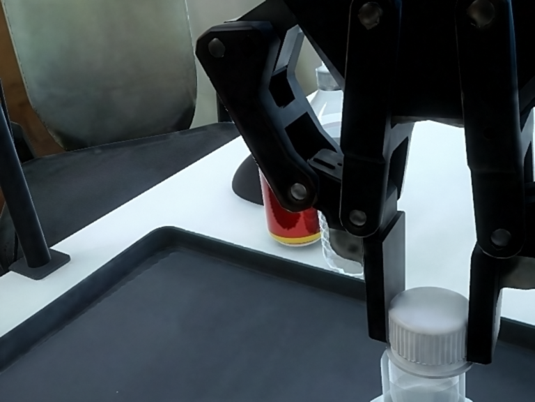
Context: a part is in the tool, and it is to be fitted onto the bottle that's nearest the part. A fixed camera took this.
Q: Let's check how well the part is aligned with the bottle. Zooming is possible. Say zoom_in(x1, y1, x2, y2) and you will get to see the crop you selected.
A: zoom_in(340, 232, 510, 402)
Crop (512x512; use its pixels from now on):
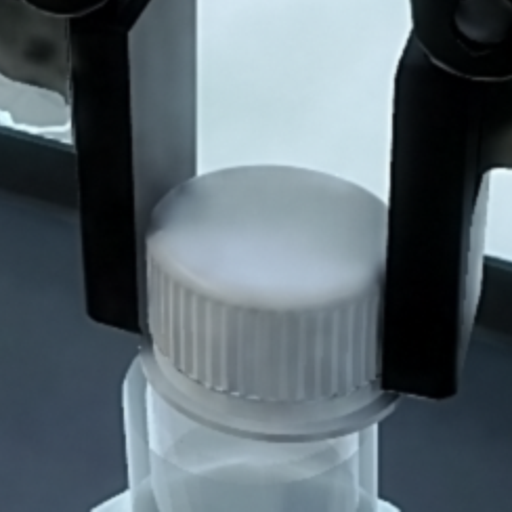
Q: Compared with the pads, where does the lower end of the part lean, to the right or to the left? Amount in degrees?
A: 1° right
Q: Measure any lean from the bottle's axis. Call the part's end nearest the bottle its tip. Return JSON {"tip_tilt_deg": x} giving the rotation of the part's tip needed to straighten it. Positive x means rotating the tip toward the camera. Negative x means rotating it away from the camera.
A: {"tip_tilt_deg": -4}
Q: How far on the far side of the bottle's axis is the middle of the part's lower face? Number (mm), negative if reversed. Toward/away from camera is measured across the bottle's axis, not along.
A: -3.4
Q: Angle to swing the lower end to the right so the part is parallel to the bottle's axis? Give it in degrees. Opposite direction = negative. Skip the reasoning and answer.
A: 1
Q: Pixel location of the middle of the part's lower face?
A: (274, 359)
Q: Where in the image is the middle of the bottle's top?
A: (251, 390)
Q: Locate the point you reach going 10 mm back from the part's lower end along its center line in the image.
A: (274, 278)
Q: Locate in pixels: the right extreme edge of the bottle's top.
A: (360, 394)
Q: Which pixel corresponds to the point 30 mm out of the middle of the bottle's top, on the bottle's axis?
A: (246, 158)
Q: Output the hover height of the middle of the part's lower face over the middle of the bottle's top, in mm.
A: 7.2
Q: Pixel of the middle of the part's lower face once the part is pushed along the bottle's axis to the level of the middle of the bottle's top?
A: (274, 413)
